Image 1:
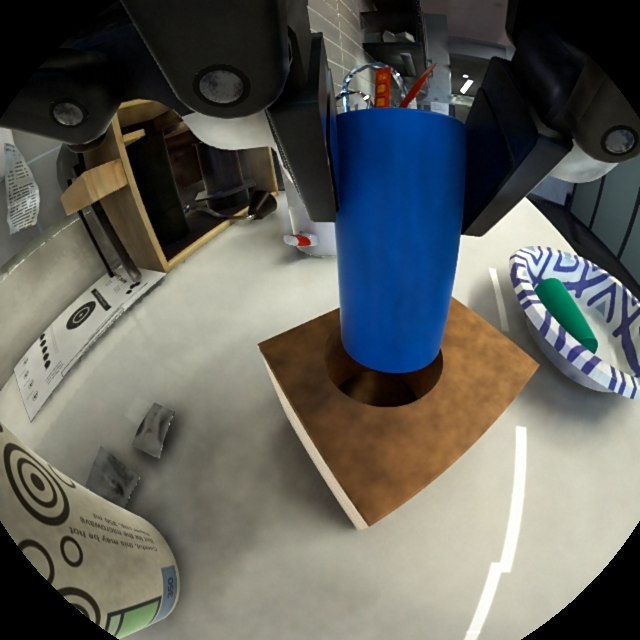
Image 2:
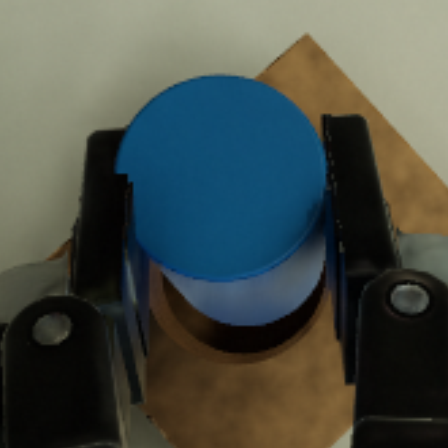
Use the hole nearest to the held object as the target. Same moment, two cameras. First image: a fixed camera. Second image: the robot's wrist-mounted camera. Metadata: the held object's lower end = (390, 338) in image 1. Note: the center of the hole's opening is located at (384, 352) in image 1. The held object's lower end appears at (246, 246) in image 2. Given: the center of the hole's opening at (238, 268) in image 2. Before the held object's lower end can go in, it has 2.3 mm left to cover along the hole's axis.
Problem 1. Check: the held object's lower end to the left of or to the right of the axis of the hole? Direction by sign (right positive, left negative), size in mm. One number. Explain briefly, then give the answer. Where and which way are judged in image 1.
Leading end at (390, 338), hole at (384, 352)
Gap along the axis ≈ 2.3 mm
Pushed straight in, it lands at (390, 343)
Its miss has a component of 4.4 px right
Scale that way ≈ 3.24 px/mm
Offset = 4.4 / 3.24 = 1.4 mm
So: 1.4
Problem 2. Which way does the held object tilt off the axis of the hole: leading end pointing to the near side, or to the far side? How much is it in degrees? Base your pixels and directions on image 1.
9° to the near side
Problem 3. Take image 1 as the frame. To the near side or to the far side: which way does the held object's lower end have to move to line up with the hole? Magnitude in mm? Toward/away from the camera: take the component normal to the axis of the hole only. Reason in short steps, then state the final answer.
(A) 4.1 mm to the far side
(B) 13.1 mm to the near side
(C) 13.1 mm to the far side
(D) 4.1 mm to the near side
Leading end at (390, 338), hole at (384, 352)
Gap along the axis ≈ 2.3 mm
Pushed straight in, it lands at (390, 343)
Its miss has a component of 10.2 px to the far side
Scale that way ≈ 2.46 px/mm
Offset = 10.2 / 2.46 = 4.1 mm
So: D
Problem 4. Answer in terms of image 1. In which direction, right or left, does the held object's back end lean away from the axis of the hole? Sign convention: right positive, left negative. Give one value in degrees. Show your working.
Leading end at (390, 338)
50 mm back along its center line: (400, 160)
If it were straight, that would be at (406, 163)
The difference has a component of 6.0 px left
At about 4.67 px/mm, that's 6.0 / 4.67 = 1.3 mm
Its back end leans asin(1.3 / 50) = 1° that way, so its leading end points right
So: -1
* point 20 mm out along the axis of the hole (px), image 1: (390, 300)
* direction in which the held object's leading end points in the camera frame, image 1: [0.07, 0.83, 0.56]
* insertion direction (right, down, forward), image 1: [0.09, 0.73, 0.68]
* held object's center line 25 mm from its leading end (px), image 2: (239, 219)
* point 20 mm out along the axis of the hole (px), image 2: (233, 266)
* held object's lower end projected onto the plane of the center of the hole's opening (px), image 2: (246, 247)
